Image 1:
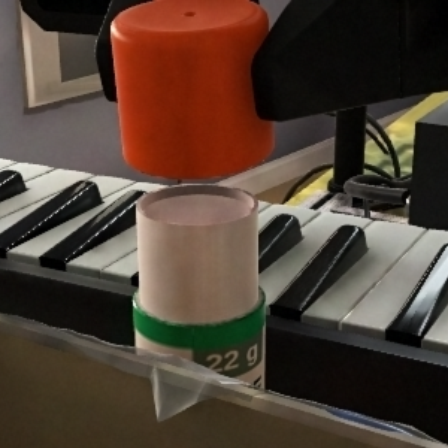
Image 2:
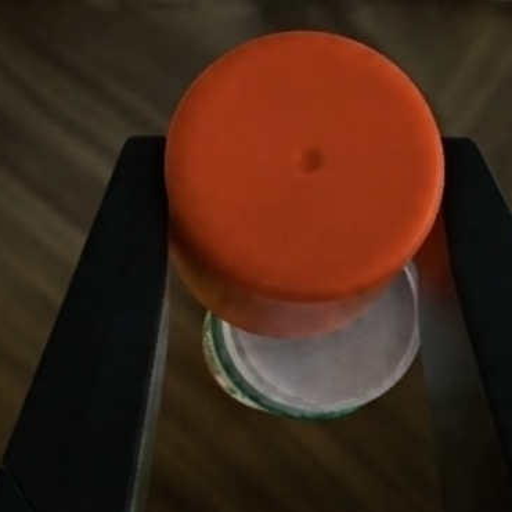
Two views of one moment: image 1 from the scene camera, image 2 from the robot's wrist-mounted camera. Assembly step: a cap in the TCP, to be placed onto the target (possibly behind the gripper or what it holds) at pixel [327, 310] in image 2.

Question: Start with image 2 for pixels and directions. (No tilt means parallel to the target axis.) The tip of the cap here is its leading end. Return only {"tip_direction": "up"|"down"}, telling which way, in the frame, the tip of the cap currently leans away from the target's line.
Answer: {"tip_direction": "down"}

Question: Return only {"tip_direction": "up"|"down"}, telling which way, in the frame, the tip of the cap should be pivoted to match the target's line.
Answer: {"tip_direction": "up"}

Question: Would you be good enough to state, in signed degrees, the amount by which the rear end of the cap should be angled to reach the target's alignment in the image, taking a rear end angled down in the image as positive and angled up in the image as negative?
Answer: +6°

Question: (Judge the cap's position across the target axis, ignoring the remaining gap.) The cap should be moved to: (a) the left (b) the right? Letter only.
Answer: b

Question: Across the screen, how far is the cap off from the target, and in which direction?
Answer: 5.6 mm to the left

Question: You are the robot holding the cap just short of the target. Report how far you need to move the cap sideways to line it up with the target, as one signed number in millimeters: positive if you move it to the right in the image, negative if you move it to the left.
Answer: +5.6 mm

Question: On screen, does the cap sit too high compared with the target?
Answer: Yes

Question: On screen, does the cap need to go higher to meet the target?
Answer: No

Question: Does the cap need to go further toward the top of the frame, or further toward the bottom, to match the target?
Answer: Further toward the bottom
